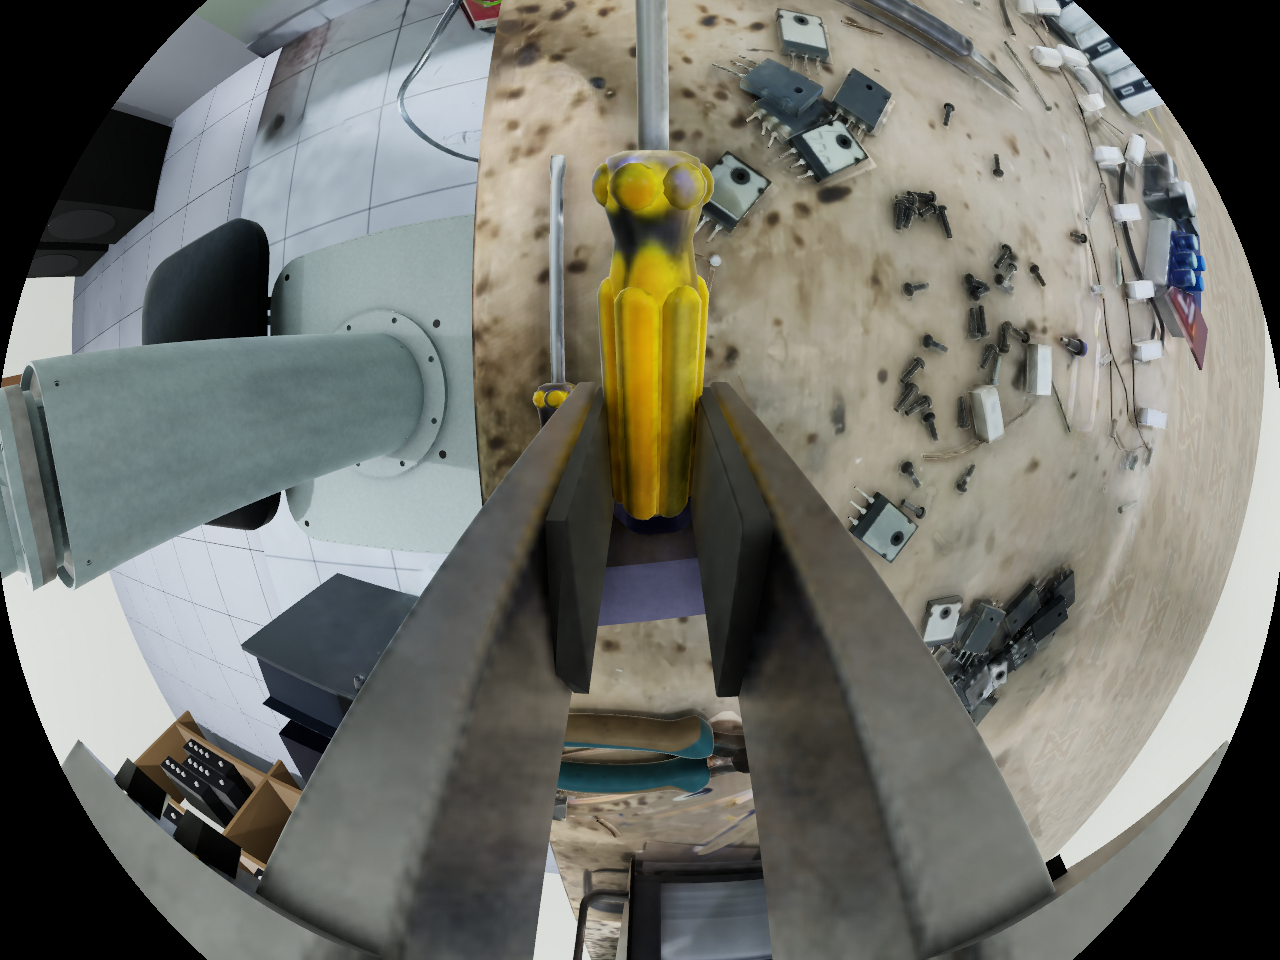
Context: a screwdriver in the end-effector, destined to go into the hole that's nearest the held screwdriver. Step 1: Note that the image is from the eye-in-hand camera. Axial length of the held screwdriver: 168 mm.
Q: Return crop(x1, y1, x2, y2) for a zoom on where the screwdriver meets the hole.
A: crop(380, 170, 810, 600)
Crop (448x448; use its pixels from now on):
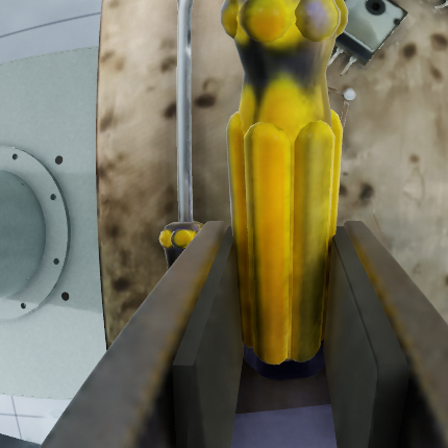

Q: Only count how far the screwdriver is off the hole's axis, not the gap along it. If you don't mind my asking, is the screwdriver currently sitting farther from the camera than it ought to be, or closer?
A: closer

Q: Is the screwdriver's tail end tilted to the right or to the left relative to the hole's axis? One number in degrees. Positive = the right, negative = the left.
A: 1

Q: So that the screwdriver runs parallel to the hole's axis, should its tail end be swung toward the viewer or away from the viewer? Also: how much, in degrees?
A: Away, 5 deg

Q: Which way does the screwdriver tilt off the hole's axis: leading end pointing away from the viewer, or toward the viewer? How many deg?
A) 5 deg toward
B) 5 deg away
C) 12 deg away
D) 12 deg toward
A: B

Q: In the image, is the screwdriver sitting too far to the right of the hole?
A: No

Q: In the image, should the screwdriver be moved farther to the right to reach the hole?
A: Yes

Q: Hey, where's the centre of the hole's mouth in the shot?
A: (286, 350)

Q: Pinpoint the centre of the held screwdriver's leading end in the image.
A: (283, 342)

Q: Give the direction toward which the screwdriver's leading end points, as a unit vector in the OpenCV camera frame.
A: [0.01, 0.76, 0.65]

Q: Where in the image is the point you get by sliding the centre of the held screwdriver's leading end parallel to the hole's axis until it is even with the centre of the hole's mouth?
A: (283, 355)

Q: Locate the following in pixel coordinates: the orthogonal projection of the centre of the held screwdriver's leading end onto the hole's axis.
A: (286, 337)
